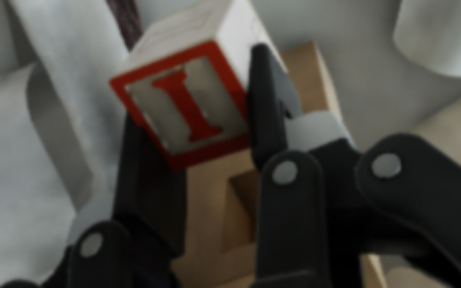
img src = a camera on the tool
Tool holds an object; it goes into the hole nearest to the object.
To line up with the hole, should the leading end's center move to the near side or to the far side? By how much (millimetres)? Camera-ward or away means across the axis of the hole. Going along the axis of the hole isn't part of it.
0.1 mm to the near side

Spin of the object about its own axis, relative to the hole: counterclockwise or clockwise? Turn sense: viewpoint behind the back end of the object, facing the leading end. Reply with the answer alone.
clockwise

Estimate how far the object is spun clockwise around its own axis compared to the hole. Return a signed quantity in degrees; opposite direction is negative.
+10

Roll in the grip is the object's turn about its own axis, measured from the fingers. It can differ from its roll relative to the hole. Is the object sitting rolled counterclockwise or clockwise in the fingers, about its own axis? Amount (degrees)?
9 deg clockwise

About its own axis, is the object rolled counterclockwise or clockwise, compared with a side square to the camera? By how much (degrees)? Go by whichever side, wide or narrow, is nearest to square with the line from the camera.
29 deg clockwise

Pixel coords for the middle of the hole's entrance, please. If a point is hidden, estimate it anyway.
(271, 195)

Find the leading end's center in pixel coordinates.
(233, 120)

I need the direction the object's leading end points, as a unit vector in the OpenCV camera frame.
[0.44, 0.83, 0.34]

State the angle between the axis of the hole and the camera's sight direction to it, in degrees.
54

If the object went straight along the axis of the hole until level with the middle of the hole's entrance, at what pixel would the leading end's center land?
(272, 194)

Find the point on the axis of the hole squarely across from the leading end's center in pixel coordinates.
(232, 120)

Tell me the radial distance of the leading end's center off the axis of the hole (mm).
0.4
